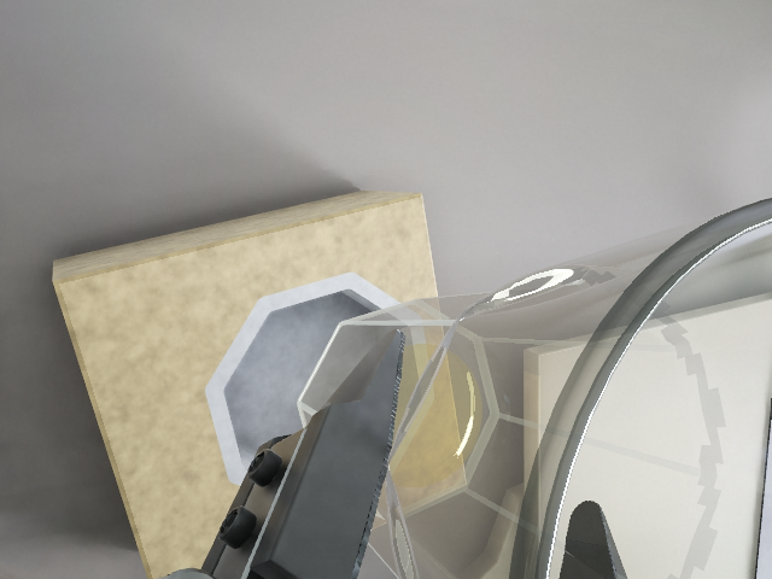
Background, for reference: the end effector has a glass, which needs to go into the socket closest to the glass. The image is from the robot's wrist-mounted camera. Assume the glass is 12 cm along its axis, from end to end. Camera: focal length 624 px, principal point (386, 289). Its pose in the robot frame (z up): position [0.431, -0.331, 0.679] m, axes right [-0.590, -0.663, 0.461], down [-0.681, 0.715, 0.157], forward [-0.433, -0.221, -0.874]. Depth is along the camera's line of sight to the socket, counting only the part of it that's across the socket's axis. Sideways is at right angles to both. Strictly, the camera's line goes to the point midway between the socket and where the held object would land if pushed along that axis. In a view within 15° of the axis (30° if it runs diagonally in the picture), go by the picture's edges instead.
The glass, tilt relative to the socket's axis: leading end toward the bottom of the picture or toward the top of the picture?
down
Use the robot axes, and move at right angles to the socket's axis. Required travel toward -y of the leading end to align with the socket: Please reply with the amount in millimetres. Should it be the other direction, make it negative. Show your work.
Move toward the bottom of the picture ≈ 9.2 mm, along [-0.13, 0.99, 0.00]
Move away from the viewer ≈ -8.6 mm, along [-0.99, -0.13, 0.00]
y: 9.2 × 0.99 + -8.6 × -0.13 = 10.2 mm
Answer: -10.2
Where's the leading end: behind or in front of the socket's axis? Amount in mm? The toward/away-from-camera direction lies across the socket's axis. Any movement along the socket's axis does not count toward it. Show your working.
Leading end at (401, 408), socket at (330, 394)
Gap along the axis ≈ 23.7 mm
Pushed straight in, it lands at (366, 384)
Its miss has a component of 23.2 px away from the viewer
Scale that way ≈ 2.7 px/mm
Offset = 23.2 / 2.7 = 8.6 mm
Answer: behind, 8.6 mm
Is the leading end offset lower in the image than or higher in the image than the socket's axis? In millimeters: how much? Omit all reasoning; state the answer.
higher, 9.2 mm
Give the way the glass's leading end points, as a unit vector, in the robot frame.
[-0.17, 0.07, -0.98]
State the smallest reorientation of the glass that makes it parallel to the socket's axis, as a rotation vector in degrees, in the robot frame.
[-4, -10, 0]
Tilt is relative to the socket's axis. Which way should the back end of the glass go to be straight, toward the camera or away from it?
Away from the camera, by 9°.
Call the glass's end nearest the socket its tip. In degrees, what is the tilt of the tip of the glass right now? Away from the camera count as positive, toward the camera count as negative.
+9°
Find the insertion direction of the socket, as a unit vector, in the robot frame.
[0.00, 0.00, -1.00]
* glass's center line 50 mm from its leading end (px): (498, 444)
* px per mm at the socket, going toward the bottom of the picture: 3.2
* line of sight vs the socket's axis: 29°
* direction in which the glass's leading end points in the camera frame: [-0.40, 0.01, 0.92]
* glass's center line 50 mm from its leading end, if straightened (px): (510, 481)
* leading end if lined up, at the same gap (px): (362, 419)
